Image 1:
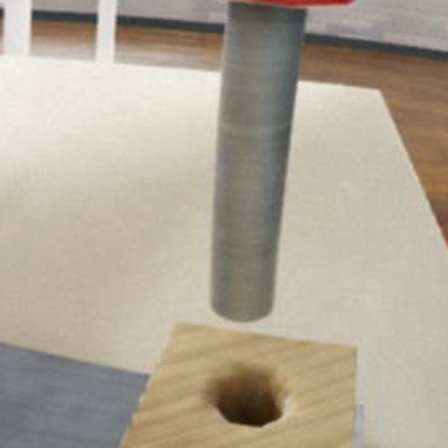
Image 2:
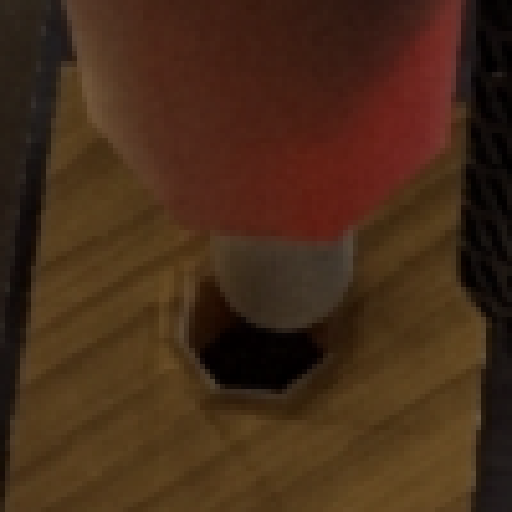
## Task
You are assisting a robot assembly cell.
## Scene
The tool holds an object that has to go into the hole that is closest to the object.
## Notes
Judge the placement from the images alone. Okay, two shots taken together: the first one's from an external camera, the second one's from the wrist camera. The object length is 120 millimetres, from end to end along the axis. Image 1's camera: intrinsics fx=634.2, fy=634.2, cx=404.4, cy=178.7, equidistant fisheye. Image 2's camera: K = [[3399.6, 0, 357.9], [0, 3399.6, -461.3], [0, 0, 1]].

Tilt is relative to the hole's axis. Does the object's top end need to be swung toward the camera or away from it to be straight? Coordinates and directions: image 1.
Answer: The top end needs to be swung away from the camera.

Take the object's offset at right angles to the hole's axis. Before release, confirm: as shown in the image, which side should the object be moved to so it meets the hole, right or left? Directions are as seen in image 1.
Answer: Right

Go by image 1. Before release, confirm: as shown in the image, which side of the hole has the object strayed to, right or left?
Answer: Left
